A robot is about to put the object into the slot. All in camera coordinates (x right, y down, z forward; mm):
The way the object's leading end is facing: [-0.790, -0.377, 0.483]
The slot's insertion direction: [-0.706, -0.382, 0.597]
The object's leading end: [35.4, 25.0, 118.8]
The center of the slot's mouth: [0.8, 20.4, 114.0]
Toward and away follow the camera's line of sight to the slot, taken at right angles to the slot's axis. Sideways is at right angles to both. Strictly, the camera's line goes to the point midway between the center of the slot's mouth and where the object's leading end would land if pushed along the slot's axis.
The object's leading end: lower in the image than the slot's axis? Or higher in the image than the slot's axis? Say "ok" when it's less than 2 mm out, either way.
higher
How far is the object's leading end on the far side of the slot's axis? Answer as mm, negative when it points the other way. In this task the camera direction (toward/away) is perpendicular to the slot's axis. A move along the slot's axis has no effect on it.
21.9
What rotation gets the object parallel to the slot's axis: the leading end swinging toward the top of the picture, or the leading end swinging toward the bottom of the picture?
up
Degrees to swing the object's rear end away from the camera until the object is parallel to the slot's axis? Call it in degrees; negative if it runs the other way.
-7
